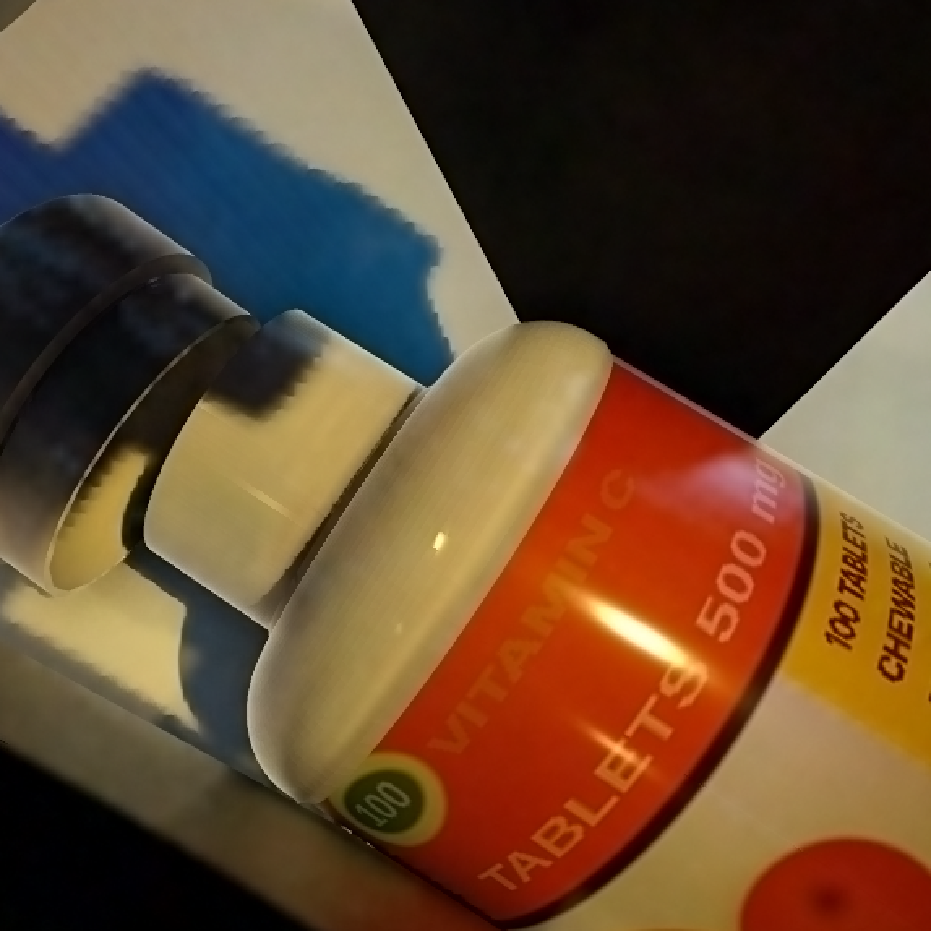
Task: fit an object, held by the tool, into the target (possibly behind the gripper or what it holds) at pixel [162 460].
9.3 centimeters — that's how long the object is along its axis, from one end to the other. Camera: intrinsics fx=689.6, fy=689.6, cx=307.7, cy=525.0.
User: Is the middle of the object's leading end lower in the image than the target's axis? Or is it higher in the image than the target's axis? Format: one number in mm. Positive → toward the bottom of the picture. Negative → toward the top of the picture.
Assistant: -6.8
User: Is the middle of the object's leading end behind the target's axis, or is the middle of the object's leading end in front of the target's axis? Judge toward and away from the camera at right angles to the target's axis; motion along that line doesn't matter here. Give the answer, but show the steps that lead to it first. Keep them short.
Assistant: Leading end at [232, 435], target at [162, 460]
Gap along the axis ≈ 3.7 mm
Pushed straight in, it lands at [206, 417]
Its miss has a component of 10.5 px away from the viewer
Scale that way ≈ 2.29 px/mm
Offset = 10.5 / 2.29 = 4.6 mm
Answer: Behind
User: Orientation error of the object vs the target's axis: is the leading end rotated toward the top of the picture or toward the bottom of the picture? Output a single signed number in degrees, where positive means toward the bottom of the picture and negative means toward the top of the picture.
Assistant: 2
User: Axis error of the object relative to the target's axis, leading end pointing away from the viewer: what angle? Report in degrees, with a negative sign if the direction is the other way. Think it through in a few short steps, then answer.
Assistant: Leading end at [232, 435]
50 mm back along its center line: [612, 683]
If it were straight, that would be at [590, 692]
The difference has a component of 14.2 px toward the viewer
At about 4.07 px/mm, that's 14.2 / 4.07 = 3.5 mm
Its tail end leans asin(3.5 / 50) = 4° that way, so its leading end points away from the viewer
Answer: 4
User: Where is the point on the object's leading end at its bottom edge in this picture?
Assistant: [155, 551]
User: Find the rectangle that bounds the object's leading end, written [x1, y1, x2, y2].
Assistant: [143, 309, 308, 551]
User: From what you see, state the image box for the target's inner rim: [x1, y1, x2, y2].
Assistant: [48, 322, 257, 590]
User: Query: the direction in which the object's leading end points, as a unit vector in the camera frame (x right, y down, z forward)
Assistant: [-0.83, -0.55, 0.11]
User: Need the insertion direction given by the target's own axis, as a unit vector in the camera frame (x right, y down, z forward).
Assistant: [-0.81, -0.58, 0.04]
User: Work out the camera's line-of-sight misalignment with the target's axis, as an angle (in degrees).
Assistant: 75°
